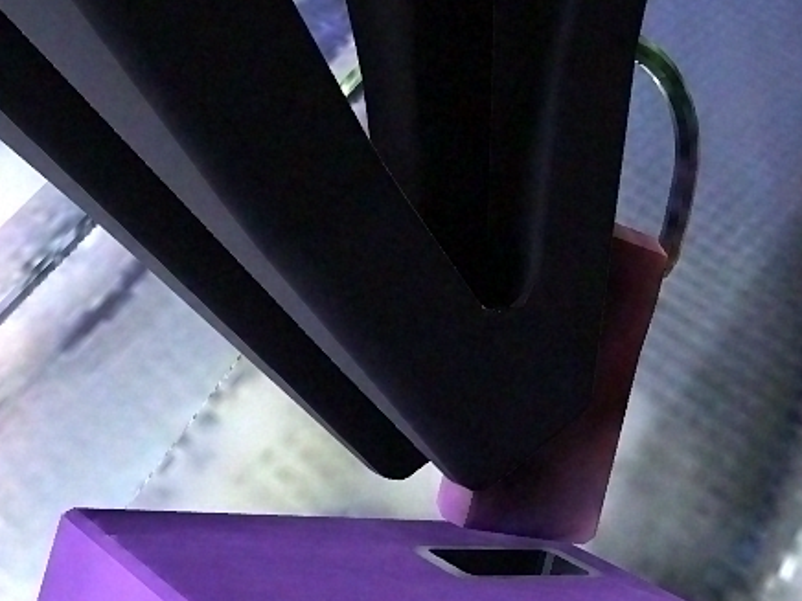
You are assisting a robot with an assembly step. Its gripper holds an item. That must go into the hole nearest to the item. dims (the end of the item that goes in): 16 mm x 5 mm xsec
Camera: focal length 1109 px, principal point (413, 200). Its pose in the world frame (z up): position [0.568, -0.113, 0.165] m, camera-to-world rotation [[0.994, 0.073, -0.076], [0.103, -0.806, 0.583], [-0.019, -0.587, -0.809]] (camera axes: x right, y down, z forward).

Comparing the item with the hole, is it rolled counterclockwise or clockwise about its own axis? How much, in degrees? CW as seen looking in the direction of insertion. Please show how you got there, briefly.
Across its leading end, its midline runs from (445, 521) to (578, 540)
Matched to the hole, that would run from (454, 525) to (568, 536)
So it's rolled about 8° clockwise
Final answer: 8 degrees clockwise
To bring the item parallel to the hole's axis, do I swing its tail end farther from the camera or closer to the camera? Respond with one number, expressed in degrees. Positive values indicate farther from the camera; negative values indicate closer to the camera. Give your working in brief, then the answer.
Leading end at (514, 531)
30 mm back along its center line: (596, 206)
If it were straight, that would be at (601, 205)
The difference has a component of 1.6 px farther from the camera
At about 0.84 px/mm, that's 1.6 / 0.84 = 1.9 mm
Its tail end leans asin(1.9 / 30) = 4° that way, so its leading end points closer to the camera
Final answer: -4
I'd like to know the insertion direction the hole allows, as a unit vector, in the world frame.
[-0.19, -0.83, -0.53]
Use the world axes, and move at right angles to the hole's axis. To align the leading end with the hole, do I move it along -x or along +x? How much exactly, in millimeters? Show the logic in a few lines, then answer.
Move right ≈ 0.5 mm, along [0.98, -0.20, -0.03]
Move farther from the camera ≈ 0.1 mm, along [0.08, 0.53, -0.85]
x: 0.5 × 0.98 + 0.1 × 0.08 = 0.5 mm
Final answer: 0.5 mm +x
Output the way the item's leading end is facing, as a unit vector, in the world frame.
[-0.18, -0.86, -0.47]
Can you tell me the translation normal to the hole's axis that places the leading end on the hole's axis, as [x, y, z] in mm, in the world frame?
[0.5, -0.1, -0.1]
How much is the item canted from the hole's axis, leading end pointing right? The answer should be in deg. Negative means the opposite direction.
1
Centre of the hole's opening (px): (512, 562)
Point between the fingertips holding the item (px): (485, 441)
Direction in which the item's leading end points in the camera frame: [-0.26, 0.96, -0.10]
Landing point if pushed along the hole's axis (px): (506, 560)
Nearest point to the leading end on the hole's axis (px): (520, 532)
